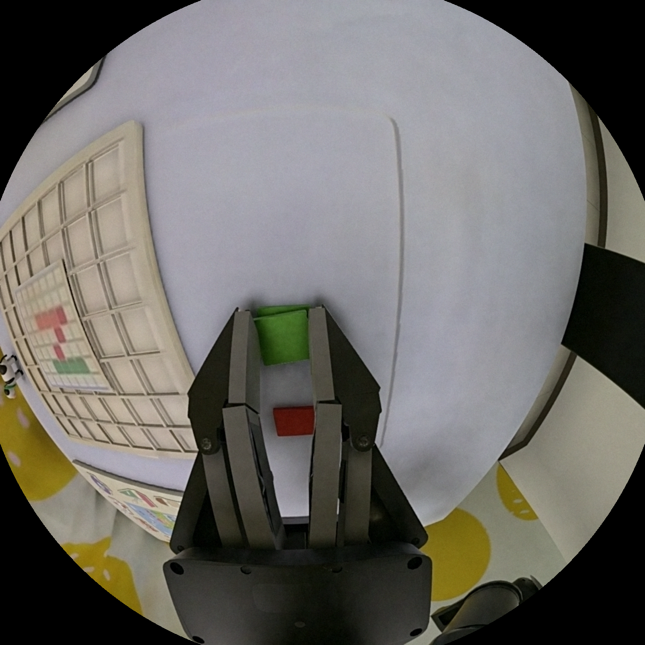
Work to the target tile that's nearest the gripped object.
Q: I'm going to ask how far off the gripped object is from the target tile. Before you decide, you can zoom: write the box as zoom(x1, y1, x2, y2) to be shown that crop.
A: zoom(220, 270, 340, 390)
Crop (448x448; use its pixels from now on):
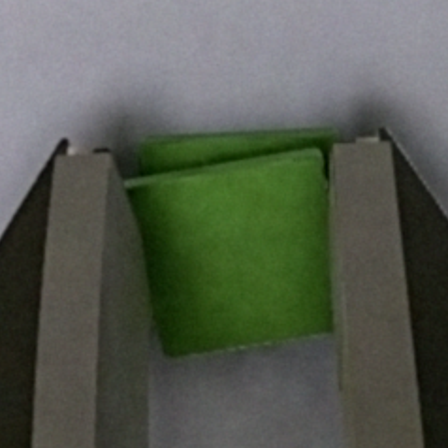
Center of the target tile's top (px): x=243, y=230
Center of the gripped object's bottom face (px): x=238, y=253
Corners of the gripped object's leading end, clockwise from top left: x=118, y=180, x=320, y=145, x=351, y=318, x=167, y=347
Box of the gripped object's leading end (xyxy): [118, 145, 351, 347]
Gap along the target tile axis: 3 mm
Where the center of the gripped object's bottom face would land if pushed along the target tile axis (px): x=238, y=244

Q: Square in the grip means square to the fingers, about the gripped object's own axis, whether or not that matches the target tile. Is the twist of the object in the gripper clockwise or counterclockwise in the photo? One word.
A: counterclockwise

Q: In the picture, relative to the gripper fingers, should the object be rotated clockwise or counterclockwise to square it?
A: It should be rotated clockwise.

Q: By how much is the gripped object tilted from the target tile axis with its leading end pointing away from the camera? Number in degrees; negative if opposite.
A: -1.9

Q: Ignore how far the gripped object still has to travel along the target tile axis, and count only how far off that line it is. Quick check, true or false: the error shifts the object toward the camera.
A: False

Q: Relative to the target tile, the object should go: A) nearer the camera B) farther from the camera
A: A

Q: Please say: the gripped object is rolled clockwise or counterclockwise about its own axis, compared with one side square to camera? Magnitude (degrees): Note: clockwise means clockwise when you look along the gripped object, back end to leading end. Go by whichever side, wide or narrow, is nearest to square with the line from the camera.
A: 15.6 deg counterclockwise

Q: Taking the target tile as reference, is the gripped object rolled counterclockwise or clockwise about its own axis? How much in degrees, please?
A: 7.9 deg counterclockwise
